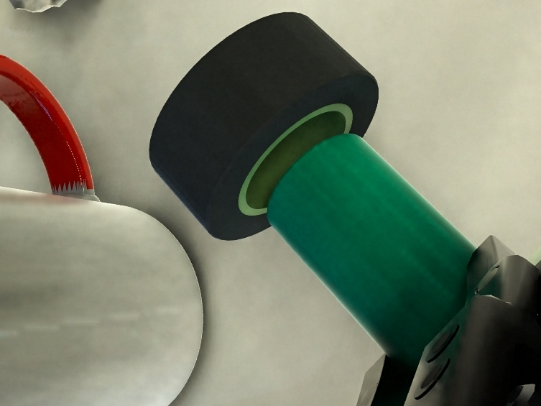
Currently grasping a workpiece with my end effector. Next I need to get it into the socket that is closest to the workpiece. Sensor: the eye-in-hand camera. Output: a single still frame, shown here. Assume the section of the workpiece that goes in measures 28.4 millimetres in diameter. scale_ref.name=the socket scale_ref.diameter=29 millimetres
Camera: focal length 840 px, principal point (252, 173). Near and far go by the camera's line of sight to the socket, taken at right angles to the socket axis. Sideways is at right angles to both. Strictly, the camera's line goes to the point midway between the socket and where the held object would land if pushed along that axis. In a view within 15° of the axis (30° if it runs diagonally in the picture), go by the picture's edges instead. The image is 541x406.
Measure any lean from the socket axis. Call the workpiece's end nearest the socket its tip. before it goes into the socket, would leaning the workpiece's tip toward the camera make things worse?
no
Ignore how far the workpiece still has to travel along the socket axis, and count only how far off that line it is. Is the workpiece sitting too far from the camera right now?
Yes
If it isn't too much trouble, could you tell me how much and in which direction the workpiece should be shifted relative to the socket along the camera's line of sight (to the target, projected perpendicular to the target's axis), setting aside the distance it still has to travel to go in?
6.1 mm toward the camera
